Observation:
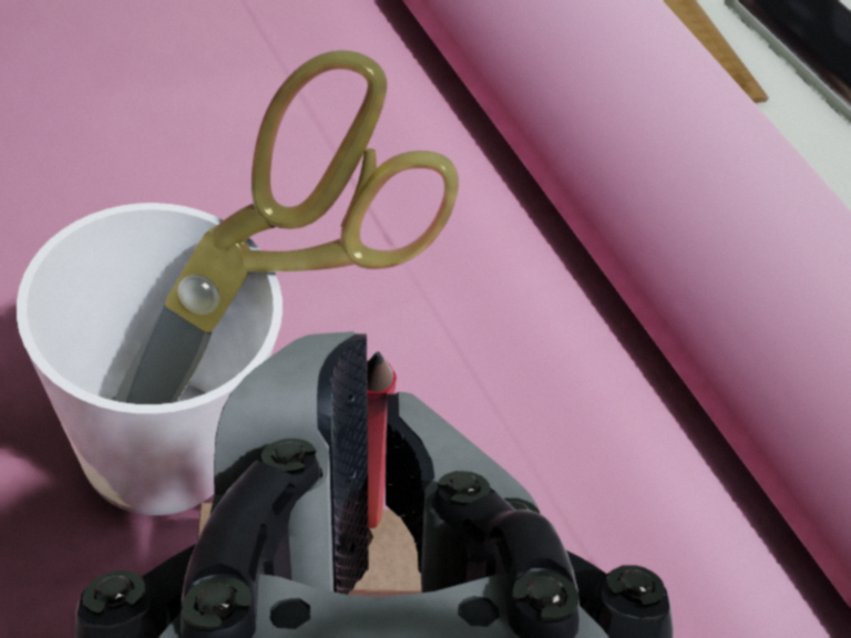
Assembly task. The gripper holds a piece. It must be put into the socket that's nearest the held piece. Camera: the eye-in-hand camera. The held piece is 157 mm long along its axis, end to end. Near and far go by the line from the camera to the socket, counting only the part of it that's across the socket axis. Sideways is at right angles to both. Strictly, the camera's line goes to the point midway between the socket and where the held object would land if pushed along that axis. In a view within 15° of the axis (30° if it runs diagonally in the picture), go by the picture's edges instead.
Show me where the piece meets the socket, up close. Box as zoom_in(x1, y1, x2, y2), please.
zoom_in(310, 460, 430, 580)
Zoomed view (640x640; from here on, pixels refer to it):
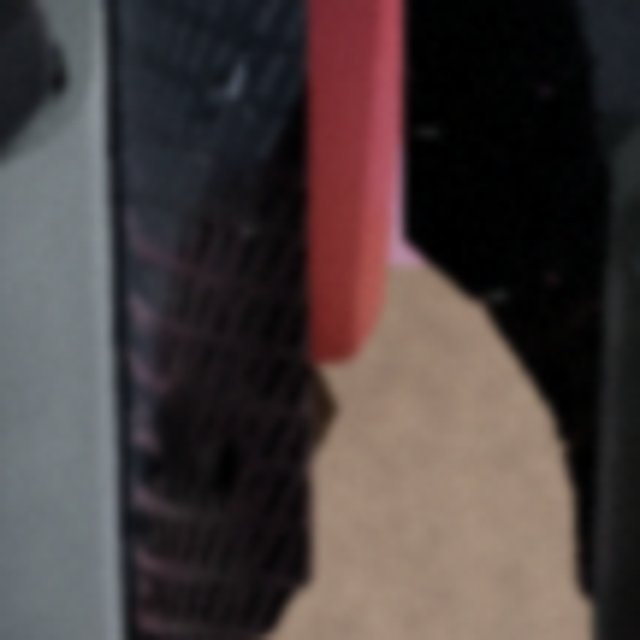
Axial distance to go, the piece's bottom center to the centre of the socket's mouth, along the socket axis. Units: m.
0.0030 m
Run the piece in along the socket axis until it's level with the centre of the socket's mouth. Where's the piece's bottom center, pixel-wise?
x=312, y=322
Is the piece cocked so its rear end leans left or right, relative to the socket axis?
Left
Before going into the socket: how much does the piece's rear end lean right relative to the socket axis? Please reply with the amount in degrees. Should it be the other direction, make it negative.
-5
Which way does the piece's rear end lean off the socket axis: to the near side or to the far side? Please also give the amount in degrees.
Near side, 12 deg
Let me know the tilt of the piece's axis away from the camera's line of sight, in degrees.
12 deg
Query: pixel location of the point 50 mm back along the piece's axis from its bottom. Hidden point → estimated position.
x=328, y=126
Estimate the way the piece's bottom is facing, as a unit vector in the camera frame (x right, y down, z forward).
[-0.07, 0.42, 0.91]
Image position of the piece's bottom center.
x=319, y=306
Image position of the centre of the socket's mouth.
x=244, y=405
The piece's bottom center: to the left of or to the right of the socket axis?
Right
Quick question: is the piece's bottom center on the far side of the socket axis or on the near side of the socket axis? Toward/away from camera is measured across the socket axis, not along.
Far side
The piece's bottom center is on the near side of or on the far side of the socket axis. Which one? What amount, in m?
Far side, 0.0075 m
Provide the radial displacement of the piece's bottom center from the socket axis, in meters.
0.0077 m
